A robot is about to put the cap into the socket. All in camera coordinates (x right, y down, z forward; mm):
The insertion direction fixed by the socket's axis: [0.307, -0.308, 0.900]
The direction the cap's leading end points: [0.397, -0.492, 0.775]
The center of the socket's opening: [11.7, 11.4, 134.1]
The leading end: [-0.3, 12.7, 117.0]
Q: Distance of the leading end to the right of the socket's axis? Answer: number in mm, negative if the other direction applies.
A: -6

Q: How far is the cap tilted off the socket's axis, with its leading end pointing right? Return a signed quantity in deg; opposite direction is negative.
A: 6.0

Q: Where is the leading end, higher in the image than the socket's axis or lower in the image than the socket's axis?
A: Higher

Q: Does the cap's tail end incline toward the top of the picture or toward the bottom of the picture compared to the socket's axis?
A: Down
